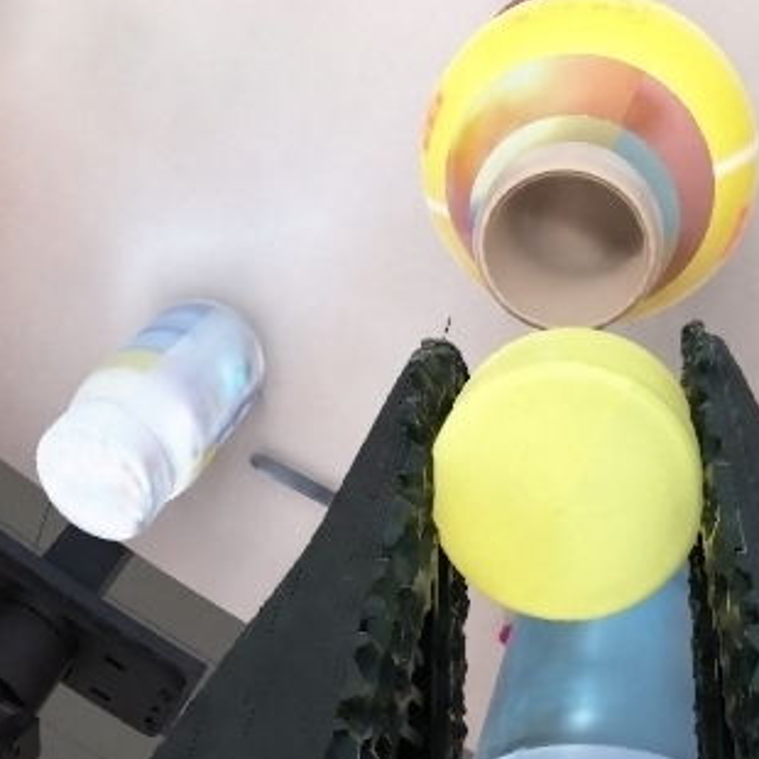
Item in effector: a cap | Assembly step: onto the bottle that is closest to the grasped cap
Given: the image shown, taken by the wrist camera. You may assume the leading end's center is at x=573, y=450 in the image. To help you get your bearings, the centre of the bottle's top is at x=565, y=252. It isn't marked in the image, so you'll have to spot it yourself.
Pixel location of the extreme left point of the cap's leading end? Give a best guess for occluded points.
x=451, y=425
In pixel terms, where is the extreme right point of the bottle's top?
x=655, y=269
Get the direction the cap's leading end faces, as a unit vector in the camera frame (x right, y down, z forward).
[0.11, -0.32, 0.94]
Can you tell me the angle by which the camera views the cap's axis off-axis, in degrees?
19 degrees
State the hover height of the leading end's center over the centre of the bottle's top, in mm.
24.3 mm
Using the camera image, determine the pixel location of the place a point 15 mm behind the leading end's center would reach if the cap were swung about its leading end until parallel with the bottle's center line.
x=562, y=523
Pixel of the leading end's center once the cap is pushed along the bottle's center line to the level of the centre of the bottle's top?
x=586, y=363
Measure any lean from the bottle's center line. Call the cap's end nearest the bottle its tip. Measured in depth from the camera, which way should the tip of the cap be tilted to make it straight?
Toward the camera
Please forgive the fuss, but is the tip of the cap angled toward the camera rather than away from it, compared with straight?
No
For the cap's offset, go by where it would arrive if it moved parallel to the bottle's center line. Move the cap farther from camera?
No
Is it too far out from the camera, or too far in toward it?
Too far out from the camera, 16.2 mm.
